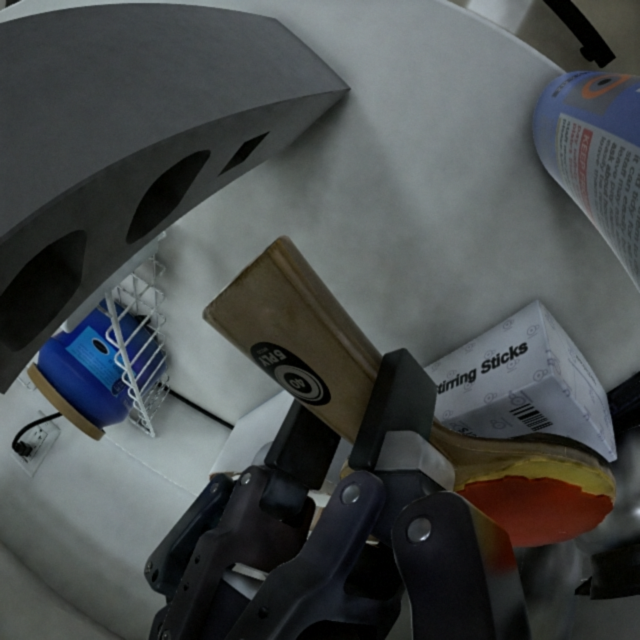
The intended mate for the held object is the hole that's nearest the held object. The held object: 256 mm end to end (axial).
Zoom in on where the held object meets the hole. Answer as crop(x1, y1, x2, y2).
crop(20, 0, 410, 390)
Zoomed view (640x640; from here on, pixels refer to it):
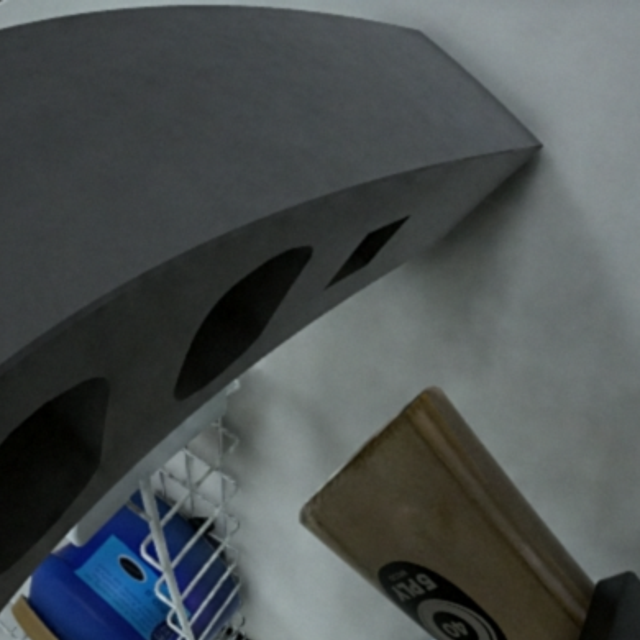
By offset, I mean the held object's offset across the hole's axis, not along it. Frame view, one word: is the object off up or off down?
down
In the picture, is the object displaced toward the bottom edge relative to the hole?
Yes
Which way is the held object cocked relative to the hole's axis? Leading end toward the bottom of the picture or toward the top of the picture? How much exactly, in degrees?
Up, 3 degrees
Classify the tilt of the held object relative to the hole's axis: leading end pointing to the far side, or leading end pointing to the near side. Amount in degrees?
Far side, 2 degrees
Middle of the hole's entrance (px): (239, 325)
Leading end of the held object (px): (356, 449)
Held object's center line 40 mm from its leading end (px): (510, 611)
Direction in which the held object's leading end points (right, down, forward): [-0.64, -0.71, -0.31]
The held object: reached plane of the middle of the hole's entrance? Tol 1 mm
No
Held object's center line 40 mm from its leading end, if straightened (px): (514, 601)
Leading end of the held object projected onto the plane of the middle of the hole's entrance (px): (237, 329)
